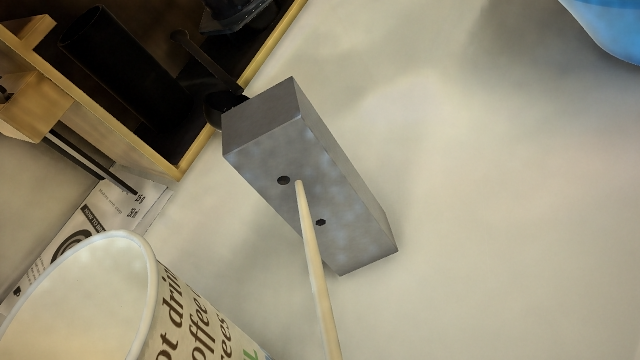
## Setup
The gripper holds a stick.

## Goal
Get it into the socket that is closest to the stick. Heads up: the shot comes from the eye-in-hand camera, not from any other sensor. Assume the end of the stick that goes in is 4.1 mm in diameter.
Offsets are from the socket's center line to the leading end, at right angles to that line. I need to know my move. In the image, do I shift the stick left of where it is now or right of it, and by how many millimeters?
Left of it, 6 mm

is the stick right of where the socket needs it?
yes

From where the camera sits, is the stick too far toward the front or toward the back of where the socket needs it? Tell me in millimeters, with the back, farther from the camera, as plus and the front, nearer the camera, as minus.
+1 mm

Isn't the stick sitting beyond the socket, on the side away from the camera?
Yes

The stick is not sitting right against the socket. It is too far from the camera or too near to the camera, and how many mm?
Too far from the camera, by 1 mm.

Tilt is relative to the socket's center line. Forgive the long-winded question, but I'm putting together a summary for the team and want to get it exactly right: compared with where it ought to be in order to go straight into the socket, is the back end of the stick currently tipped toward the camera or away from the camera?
Toward

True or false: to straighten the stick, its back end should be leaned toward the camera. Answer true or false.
false

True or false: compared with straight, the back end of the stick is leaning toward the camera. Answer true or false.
true
